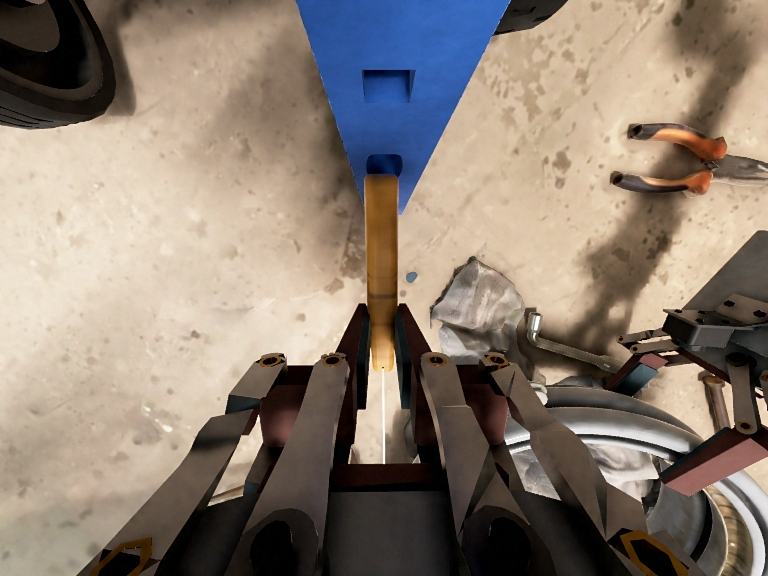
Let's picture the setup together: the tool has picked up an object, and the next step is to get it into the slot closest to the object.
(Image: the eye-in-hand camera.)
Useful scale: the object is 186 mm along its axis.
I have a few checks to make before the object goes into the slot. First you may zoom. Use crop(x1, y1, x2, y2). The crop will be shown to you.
crop(160, 110, 530, 480)
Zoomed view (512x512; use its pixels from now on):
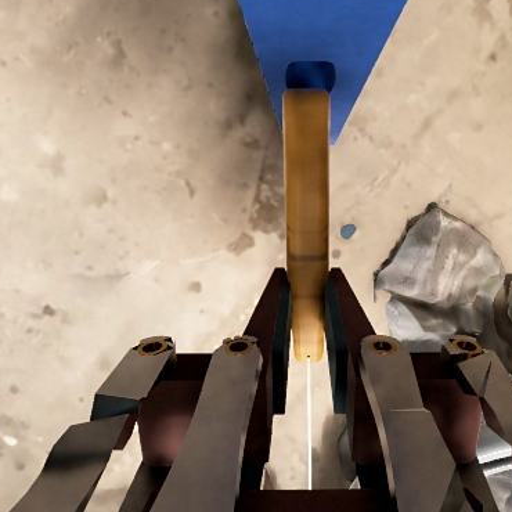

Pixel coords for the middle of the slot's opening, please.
(310, 82)

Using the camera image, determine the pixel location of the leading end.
(306, 91)

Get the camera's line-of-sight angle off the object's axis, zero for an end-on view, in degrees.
79

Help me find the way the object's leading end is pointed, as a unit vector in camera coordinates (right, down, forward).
[-0.01, -0.97, -0.24]

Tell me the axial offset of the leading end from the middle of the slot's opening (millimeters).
4.2

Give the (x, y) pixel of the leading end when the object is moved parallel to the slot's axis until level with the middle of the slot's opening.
(305, 78)

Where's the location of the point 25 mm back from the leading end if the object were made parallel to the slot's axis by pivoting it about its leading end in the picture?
(306, 162)

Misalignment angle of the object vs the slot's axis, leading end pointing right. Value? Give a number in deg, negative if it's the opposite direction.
0

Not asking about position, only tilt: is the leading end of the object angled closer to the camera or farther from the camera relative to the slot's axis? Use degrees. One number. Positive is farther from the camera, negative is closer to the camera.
-6

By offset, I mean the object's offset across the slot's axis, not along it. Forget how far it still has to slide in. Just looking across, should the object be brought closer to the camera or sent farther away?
farther away

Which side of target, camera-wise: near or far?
Near.
